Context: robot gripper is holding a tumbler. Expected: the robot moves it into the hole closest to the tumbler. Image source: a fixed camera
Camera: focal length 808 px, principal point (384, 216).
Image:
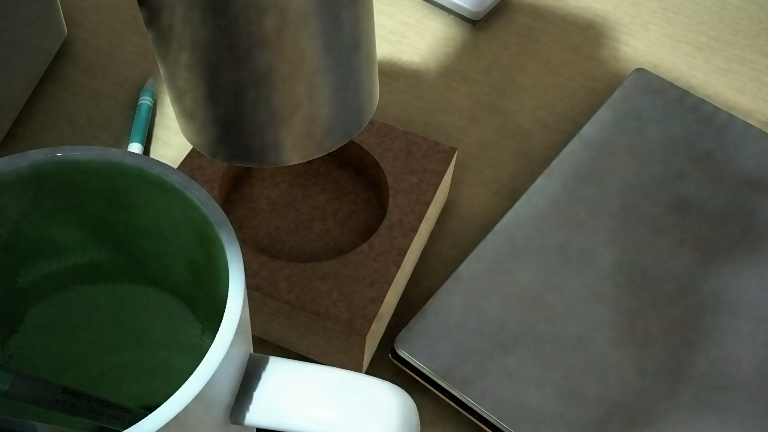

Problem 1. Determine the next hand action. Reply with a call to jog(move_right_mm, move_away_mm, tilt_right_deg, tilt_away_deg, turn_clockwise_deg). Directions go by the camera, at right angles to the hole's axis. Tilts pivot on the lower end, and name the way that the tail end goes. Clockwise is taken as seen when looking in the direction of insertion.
jog(9.0, 14.5, 7, -9, 0)
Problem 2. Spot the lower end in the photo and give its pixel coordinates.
(279, 104)
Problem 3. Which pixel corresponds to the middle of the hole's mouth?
(304, 191)
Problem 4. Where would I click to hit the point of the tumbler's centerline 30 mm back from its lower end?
(265, 32)
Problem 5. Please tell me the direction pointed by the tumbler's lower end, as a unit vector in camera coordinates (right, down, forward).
[0.07, 0.71, 0.70]
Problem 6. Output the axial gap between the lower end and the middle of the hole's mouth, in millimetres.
68.9 mm
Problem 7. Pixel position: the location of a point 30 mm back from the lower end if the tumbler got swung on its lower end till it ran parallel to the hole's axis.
(276, 40)
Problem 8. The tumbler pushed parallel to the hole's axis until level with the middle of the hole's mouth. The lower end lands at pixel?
(284, 218)
